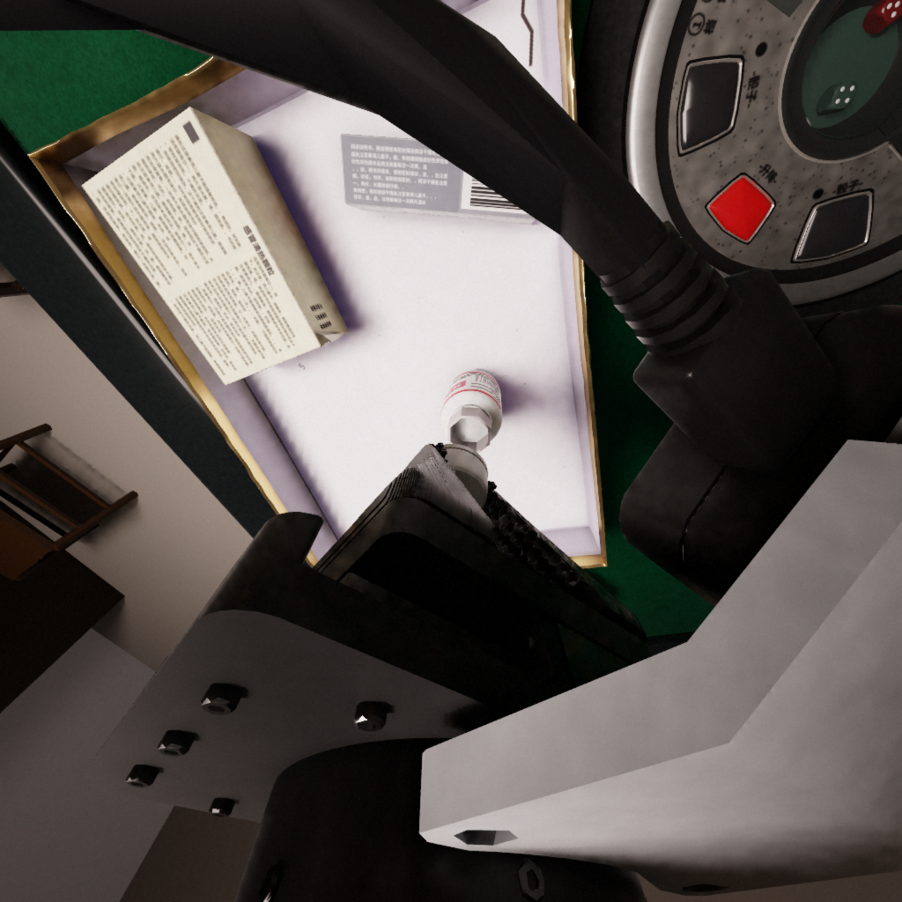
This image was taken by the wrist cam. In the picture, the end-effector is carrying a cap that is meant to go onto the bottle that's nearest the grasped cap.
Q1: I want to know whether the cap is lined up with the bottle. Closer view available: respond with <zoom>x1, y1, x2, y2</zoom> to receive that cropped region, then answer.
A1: <zoom>390, 380, 530, 520</zoom>
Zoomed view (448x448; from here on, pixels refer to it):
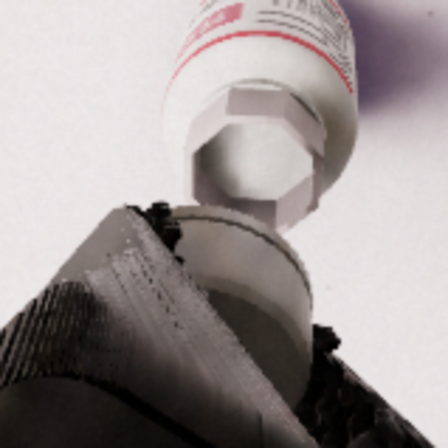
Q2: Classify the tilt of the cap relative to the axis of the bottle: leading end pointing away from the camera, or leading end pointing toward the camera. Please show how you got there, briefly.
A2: If it were straight, the cap would be seen about 35° from end-on
It's seen about 40° from end-on
Its back end leans 40 - 35 = 5° away from the camera, so its leading end points toward the camera
Final answer: toward
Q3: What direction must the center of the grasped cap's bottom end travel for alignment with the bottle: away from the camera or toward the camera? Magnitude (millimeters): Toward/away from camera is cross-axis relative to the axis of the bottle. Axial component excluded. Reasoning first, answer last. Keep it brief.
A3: Leading end at (201, 294), bottle at (252, 178)
Gap along the axis ≈ 38.0 mm
Pushed straight on, it lands at (223, 164)
Its miss has a component of 10.1 px toward the camera
Scale that way ≈ 5.34 px/mm
Offset = 10.1 / 5.34 = 1.9 mm
Final answer: 1.9 mm away
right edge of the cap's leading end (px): (311, 308)
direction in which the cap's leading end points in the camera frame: [0.08, -0.58, 0.81]
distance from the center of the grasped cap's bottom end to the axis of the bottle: 5.3 mm
